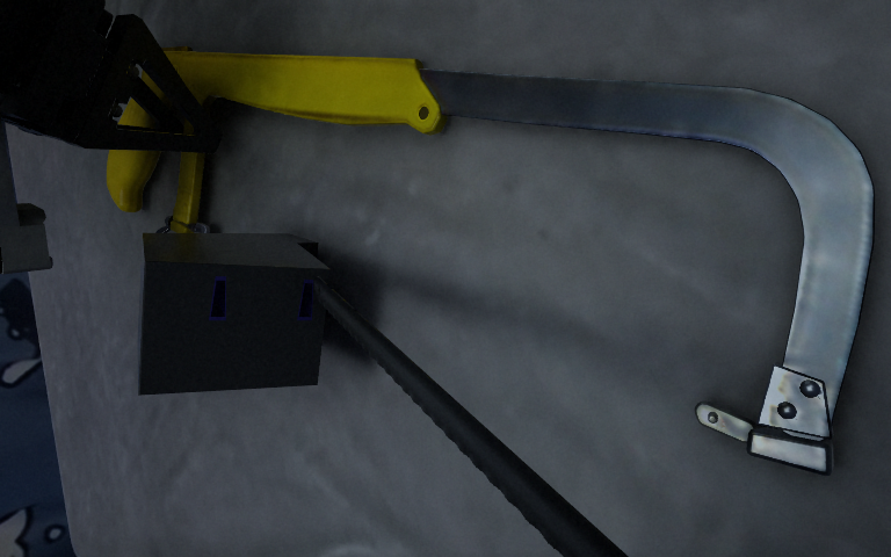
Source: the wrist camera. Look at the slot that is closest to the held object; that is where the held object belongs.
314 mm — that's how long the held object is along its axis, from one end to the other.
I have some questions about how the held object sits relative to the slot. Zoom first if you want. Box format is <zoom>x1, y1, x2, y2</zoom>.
<zoom>230, 230, 360, 360</zoom>
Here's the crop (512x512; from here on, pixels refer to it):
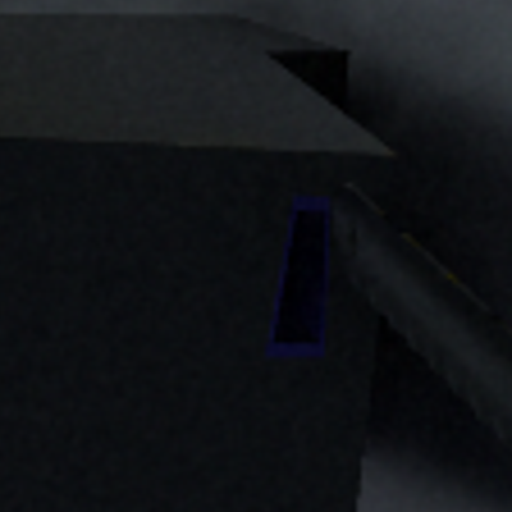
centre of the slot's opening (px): (308, 277)
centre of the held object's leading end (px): (337, 219)
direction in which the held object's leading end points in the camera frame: [-0.46, -0.25, 0.85]
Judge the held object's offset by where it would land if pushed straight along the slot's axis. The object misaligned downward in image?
No
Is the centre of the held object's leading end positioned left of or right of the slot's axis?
right
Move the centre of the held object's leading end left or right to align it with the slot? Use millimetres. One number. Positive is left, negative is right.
2.6
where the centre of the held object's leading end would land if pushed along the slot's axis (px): (328, 212)
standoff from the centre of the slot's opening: 3.3 mm
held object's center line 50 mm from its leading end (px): (496, 375)
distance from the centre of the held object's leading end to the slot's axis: 7.3 mm
